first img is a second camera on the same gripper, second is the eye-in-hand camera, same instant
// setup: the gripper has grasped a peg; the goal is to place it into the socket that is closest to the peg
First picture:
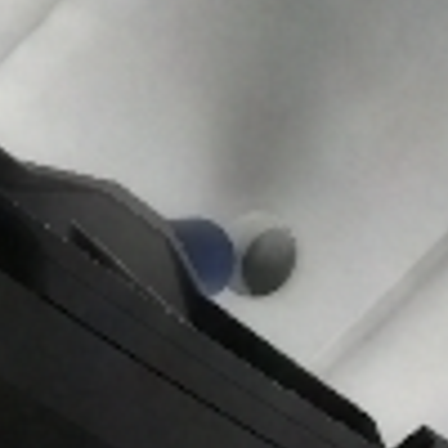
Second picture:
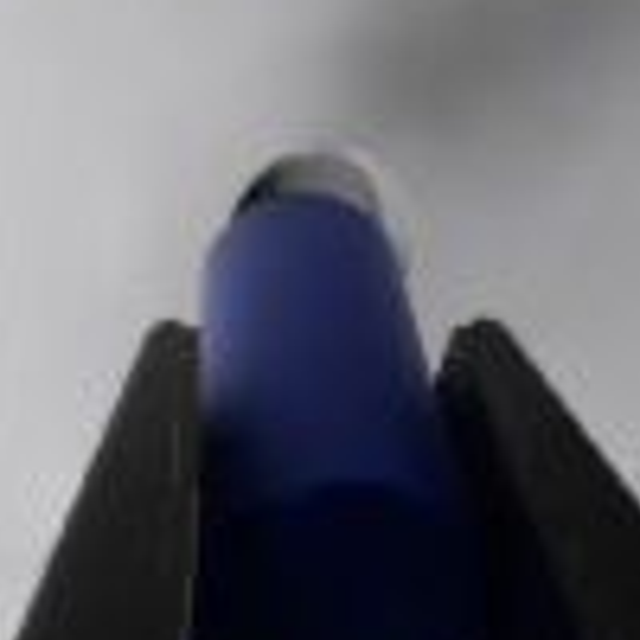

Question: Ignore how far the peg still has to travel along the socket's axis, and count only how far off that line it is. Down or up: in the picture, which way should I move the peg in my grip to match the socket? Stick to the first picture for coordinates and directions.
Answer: up
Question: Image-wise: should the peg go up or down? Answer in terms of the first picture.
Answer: Up
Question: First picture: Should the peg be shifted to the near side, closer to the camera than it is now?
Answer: Yes
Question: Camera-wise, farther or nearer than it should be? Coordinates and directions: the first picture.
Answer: Farther
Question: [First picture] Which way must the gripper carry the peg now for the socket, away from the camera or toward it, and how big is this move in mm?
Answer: Toward the camera, 1.9 mm.
